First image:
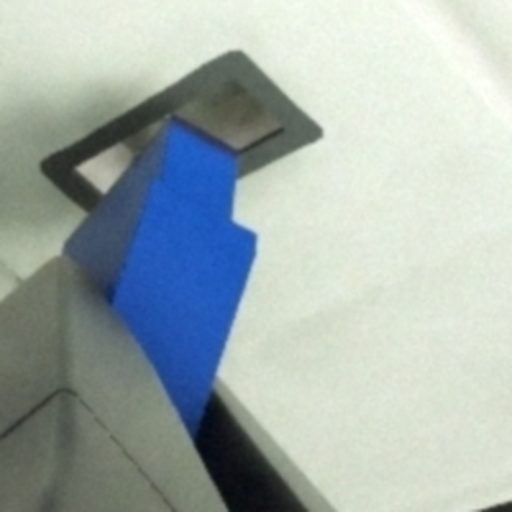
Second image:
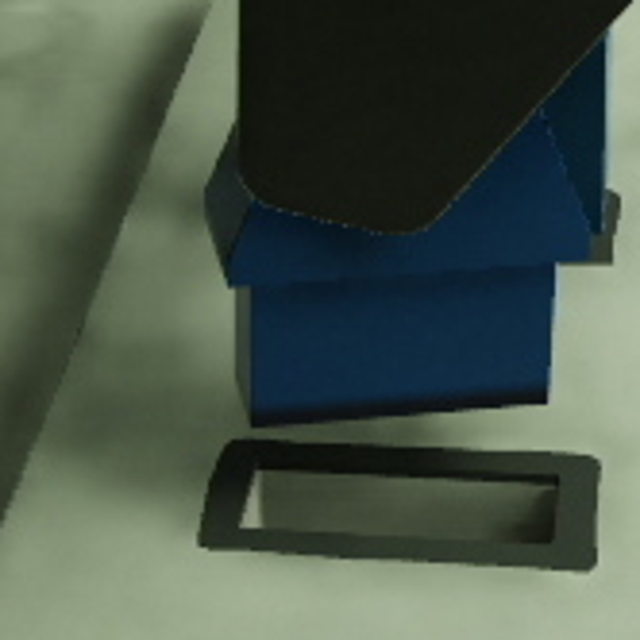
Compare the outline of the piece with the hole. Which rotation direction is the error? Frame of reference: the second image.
Counterclockwise
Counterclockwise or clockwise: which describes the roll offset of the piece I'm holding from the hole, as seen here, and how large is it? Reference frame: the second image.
Counterclockwise, 18°.
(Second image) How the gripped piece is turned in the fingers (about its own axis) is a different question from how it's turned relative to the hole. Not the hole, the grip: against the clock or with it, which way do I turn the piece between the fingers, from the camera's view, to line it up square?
with
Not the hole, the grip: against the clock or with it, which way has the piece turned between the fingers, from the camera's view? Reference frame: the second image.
against
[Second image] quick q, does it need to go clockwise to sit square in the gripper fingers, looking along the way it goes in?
yes
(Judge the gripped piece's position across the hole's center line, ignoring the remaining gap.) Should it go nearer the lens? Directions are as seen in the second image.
Yes
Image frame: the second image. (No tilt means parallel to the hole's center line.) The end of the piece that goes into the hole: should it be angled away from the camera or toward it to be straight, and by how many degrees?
Away from the camera, 3°
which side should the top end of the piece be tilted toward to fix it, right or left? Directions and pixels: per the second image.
left
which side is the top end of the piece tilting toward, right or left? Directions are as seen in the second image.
right
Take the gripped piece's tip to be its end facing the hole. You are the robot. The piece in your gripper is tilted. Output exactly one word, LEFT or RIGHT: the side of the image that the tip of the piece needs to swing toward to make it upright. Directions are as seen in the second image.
RIGHT
